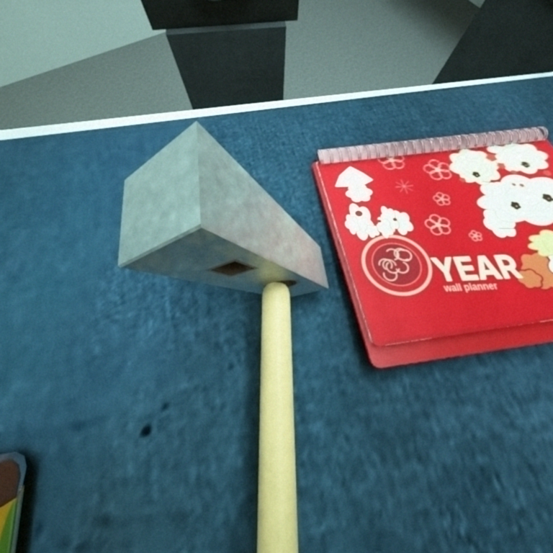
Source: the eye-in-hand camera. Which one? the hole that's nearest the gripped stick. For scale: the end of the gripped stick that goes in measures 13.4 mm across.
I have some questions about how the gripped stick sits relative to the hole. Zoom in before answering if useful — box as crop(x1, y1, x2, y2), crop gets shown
crop(220, 250, 360, 390)
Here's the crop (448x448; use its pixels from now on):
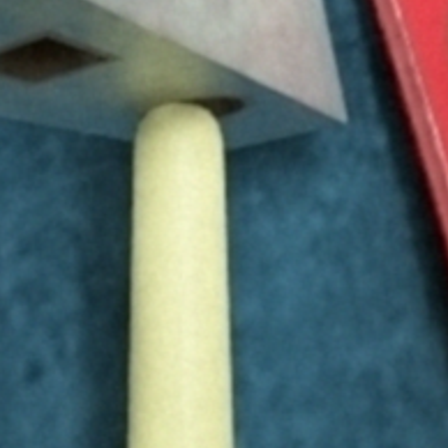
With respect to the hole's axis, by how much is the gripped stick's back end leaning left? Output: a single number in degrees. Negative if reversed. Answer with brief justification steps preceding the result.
Leading end at (178, 105)
30 mm back along its center line: (179, 310)
If it were straight, that would be at (207, 309)
The difference has a component of 27.2 px left
At about 7.08 px/mm, that's 27.2 / 7.08 = 3.8 mm
Its back end leans asin(3.8 / 30) = 7° that way, so its leading end points right
=> 7
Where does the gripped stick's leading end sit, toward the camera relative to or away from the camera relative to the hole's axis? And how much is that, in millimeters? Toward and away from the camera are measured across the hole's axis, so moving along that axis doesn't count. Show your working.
Leading end at (178, 105), hole at (199, 110)
Gap along the axis ≈ 0.1 mm
Pushed straight in, it lands at (178, 105)
Its miss has a component of 8.6 px toward the camera
Scale that way ≈ 1.48 px/mm
Offset = 8.6 / 1.48 = 5.8 mm
=> toward, 5.8 mm
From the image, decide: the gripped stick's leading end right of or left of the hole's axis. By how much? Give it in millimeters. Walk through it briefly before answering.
Leading end at (178, 105), hole at (199, 110)
Gap along the axis ≈ 0.1 mm
Pushed straight in, it lands at (178, 105)
Its miss has a component of 19.7 px left
Scale that way ≈ 6.33 px/mm
Offset = 19.7 / 6.33 = 3.1 mm
=> left, 3.1 mm
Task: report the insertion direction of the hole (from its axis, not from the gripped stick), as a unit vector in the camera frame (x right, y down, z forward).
[-0.14, -0.95, 0.27]
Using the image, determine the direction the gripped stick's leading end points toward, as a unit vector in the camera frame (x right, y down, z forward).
[-0.01, -0.96, 0.27]
